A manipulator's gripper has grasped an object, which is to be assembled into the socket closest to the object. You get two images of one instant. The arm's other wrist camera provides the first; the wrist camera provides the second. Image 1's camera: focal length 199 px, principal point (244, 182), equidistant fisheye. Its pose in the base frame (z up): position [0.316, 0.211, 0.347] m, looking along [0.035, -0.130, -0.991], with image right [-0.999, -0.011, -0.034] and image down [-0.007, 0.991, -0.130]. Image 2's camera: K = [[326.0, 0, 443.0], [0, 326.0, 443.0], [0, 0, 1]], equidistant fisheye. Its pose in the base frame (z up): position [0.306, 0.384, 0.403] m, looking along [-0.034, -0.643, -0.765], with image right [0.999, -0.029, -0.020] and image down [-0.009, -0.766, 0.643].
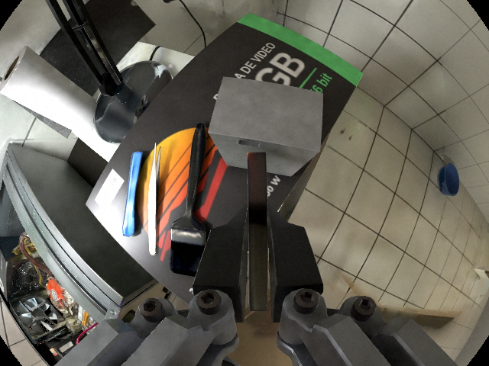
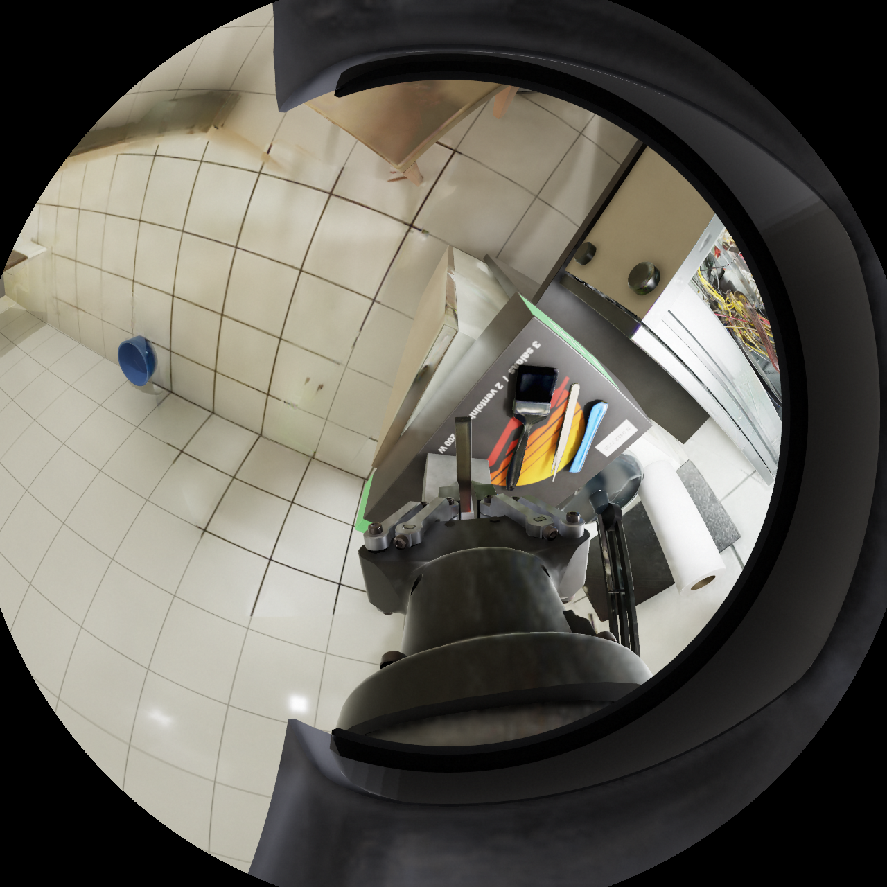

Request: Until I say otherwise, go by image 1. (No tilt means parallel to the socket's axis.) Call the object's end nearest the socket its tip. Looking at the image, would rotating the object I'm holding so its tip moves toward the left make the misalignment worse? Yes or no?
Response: Yes

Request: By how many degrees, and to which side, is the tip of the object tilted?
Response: 11° to the left

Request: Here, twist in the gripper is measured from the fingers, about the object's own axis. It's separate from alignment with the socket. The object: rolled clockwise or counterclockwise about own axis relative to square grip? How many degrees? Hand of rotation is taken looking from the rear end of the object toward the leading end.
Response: clockwise, 1°

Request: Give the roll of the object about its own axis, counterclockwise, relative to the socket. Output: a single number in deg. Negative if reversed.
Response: 1

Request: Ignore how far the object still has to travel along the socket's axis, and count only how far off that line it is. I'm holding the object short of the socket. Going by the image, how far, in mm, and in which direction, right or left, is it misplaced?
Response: 4.9 mm, right

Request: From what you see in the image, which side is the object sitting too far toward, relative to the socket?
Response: The right

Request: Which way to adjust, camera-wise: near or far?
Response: Near.

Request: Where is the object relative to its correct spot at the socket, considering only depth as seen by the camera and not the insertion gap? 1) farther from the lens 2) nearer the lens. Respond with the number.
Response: 1
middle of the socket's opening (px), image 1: (248, 143)
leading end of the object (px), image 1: (256, 153)
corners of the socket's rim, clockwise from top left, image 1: (237, 139), (260, 143), (259, 147), (238, 144)
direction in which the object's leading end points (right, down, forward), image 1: [-0.01, -0.99, 0.13]
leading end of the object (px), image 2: (464, 509)
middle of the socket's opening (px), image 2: (469, 516)
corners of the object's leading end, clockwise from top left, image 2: (457, 507), (470, 506), (471, 512), (458, 513)
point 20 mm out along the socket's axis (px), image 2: (474, 500)
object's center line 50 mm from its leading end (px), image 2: (463, 464)
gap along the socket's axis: 3.8 mm
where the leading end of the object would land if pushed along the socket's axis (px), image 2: (463, 512)
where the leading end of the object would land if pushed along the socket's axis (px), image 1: (257, 146)
